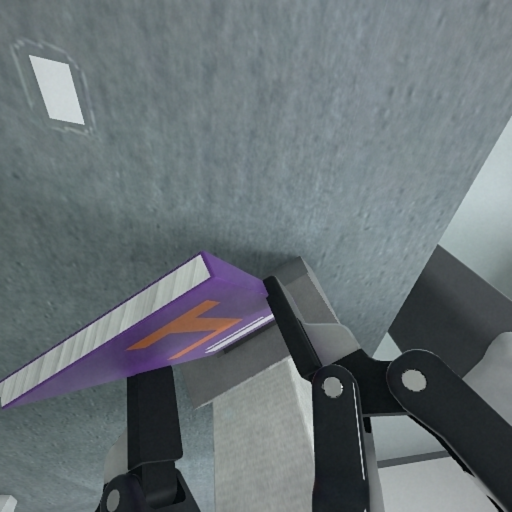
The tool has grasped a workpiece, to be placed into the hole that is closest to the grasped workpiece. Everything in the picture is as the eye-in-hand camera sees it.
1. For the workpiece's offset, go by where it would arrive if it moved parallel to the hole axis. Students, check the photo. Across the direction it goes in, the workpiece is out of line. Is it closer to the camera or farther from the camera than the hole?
Closer
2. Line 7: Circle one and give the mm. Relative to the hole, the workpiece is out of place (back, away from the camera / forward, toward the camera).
Forward, toward the camera, 2.9 mm
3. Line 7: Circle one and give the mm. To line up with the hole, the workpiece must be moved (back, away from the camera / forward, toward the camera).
Back, away from the camera, 2.9 mm
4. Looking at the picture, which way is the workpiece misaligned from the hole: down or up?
Up
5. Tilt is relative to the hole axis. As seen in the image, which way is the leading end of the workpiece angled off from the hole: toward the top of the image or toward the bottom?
top
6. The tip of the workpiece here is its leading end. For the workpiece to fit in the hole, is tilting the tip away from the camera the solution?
No
